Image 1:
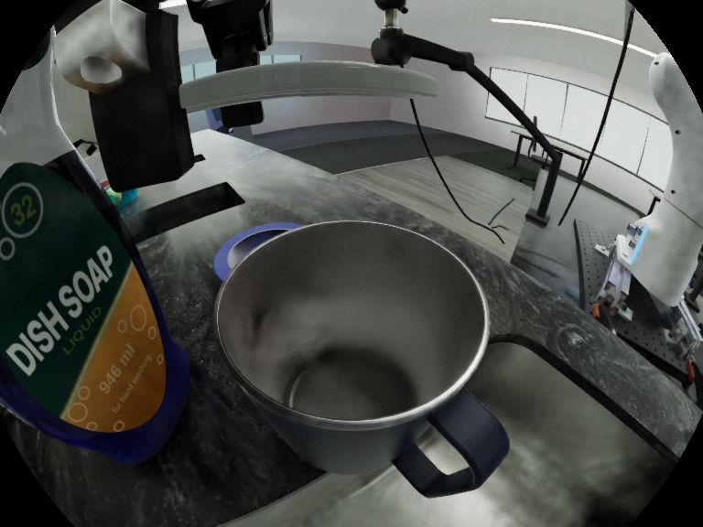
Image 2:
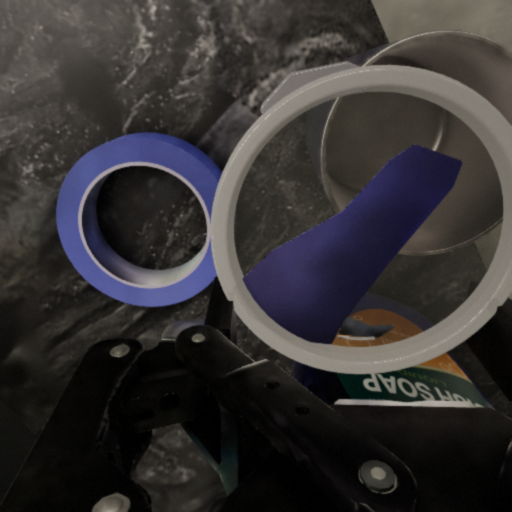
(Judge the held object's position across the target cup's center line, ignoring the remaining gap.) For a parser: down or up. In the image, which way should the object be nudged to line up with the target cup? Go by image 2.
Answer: up
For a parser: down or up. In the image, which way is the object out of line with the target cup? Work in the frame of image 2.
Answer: down
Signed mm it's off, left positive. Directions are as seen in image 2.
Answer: 36.9 mm
